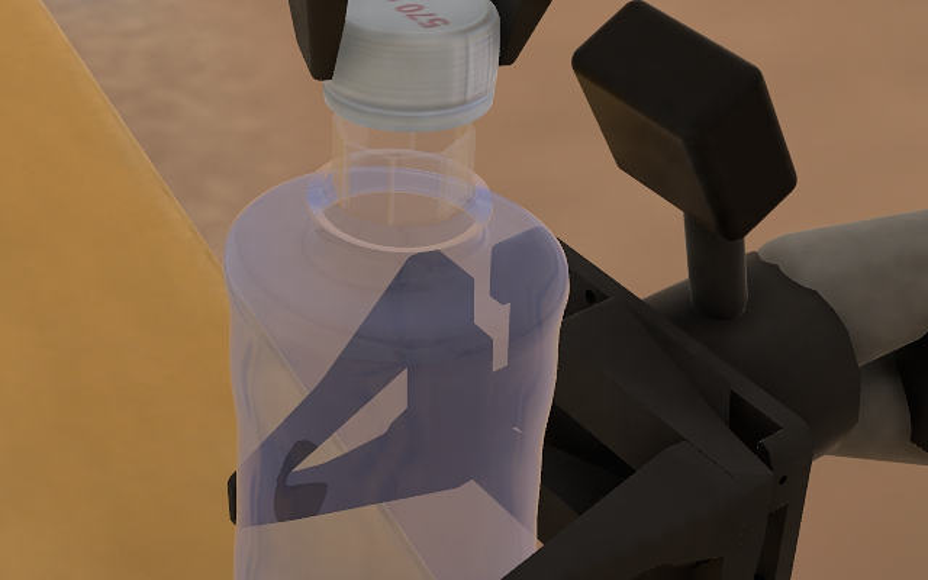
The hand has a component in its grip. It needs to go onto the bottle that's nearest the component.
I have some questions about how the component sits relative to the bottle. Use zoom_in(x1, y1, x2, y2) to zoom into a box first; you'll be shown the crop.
zoom_in(270, 0, 520, 250)
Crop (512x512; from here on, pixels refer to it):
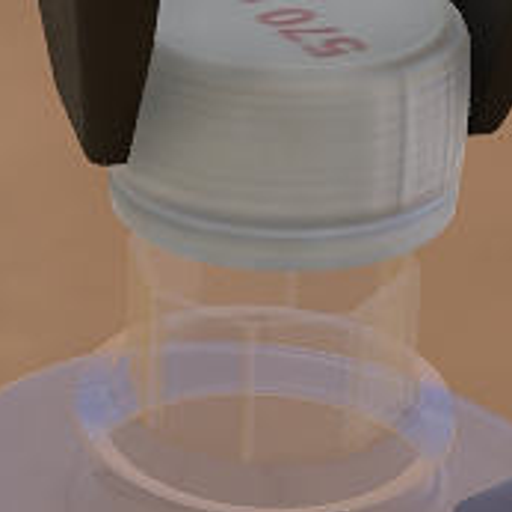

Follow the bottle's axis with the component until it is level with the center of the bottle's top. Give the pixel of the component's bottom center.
(281, 261)

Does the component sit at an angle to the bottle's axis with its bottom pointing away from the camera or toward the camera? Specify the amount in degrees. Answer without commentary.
toward, 7 degrees

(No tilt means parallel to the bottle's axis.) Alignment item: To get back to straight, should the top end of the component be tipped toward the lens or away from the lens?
The top end should be tipped 7° toward the lens.

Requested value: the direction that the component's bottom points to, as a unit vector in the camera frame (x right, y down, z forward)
[-0.03, 0.87, 0.48]

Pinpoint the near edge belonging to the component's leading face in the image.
(280, 274)

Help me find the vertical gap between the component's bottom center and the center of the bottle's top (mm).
6.2 mm

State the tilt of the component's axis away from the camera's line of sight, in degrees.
67 degrees

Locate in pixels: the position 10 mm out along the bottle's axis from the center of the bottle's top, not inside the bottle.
(277, 157)

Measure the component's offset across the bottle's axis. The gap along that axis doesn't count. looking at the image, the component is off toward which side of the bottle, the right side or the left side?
the right side

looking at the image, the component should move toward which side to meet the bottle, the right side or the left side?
the left side

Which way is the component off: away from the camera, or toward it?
toward

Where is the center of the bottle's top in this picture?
(273, 252)

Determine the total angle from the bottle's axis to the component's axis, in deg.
7 degrees
